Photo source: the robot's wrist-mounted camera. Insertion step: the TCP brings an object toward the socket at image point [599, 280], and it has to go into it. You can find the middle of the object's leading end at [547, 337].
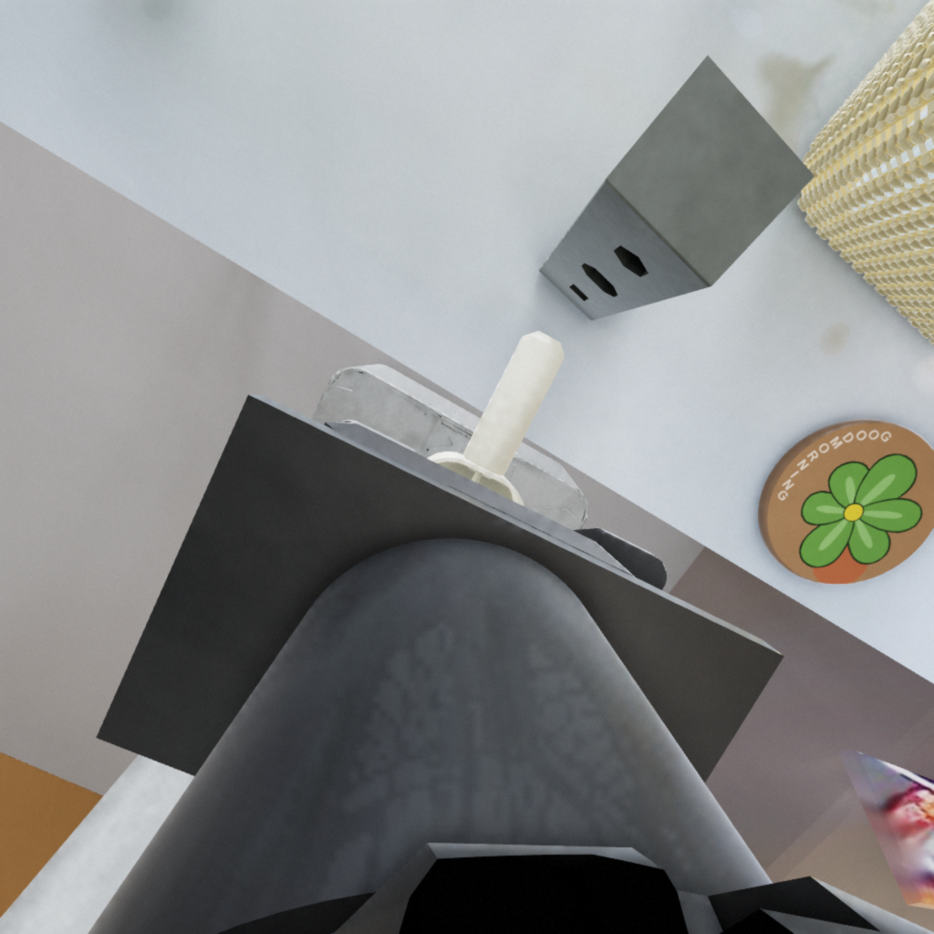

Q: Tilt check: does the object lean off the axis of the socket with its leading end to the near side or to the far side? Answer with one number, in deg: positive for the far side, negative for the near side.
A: 6
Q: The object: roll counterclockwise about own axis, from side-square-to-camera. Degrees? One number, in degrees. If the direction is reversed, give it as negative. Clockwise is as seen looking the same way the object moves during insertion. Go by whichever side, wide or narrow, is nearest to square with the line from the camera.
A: -8
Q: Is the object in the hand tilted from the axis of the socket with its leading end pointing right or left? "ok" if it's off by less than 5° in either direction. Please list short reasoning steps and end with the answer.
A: Leading end at [547, 337]
50 mm back along its center line: [486, 458]
If it were straight, that would be at [459, 439]
The difference has a component of 32.3 px right
At about 2.6 px/mm, that's 32.3 / 2.6 = 12.4 mm
Its back end leans asin(12.4 / 50) = 14° that way, so its leading end points left
Answer: Left
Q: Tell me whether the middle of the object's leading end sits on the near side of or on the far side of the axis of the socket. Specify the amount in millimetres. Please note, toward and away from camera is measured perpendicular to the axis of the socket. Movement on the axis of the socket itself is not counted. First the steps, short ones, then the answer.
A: Leading end at [547, 337], socket at [599, 280]
Gap along the axis ≈ 30.7 mm
Pushed straight in, it lands at [607, 268]
Its miss has a component of 14.3 px to the near side
Scale that way ≈ 0.85 px/mm
Offset = 14.3 / 0.85 = 16.8 mm
Answer: Near side, 16.8 mm
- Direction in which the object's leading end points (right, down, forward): [0.45, -0.89, -0.10]
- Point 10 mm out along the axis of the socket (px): [581, 301]
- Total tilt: 16°
